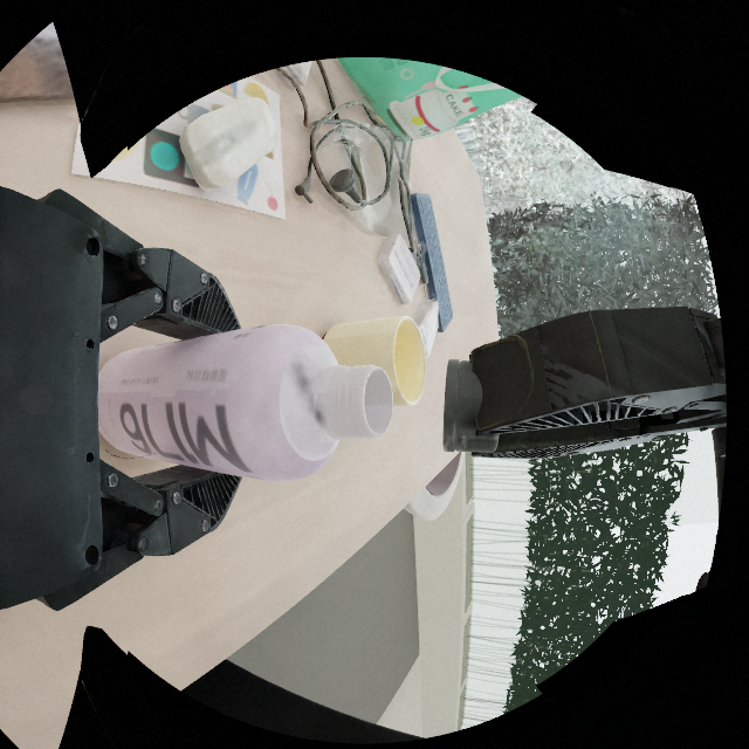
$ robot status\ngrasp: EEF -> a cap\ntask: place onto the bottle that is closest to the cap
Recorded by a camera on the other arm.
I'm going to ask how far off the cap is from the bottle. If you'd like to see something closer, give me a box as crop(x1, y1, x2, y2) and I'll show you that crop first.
crop(330, 300, 530, 500)
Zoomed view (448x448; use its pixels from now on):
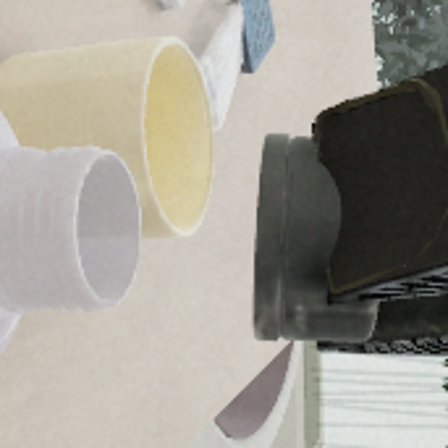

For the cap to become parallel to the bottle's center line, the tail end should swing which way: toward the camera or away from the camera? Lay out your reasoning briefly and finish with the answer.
Leading end at (260, 236)
10 mm back along its center line: (328, 239)
If it were straight, that would be at (326, 235)
The difference has a component of 3.1 px away from the camera
At about 1.37 px/mm, that's 3.1 / 1.37 = 2.3 mm
Its tail end leans asin(2.3 / 10) = 13° that way, so its leading end points toward the camera
=> toward

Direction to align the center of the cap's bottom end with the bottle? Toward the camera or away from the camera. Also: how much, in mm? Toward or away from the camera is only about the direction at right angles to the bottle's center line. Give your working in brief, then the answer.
Leading end at (260, 236), bottle at (110, 229)
Gap along the axis ≈ 22.1 mm
Pushed straight on, it lands at (125, 237)
Its miss has a component of 15.5 px away from the camera
Scale that way ≈ 2.77 px/mm
Offset = 15.5 / 2.77 = 5.6 mm
=> toward, 5.6 mm

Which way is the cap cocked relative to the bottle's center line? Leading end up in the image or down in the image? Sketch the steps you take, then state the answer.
Leading end at (260, 236)
10 mm back along its center line: (328, 239)
If it were straight, that would be at (326, 235)
The difference has a component of 4.5 px down in the image
At about 6.86 px/mm, that's 4.5 / 6.86 = 0.7 mm
Its tail end leans asin(0.7 / 10) = 4° that way, so its leading end points up in the image
=> up

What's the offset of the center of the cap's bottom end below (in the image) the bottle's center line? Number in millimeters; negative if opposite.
1.4

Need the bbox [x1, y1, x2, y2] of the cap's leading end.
[251, 133, 267, 340]

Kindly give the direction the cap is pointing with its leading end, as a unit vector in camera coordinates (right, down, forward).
[-0.97, -0.04, 0.24]

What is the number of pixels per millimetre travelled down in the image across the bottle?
6.6

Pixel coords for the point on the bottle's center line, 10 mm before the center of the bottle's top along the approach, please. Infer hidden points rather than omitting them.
(171, 228)

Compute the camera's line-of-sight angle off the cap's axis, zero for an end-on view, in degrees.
87°

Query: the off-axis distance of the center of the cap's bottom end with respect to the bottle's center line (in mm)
5.8 mm
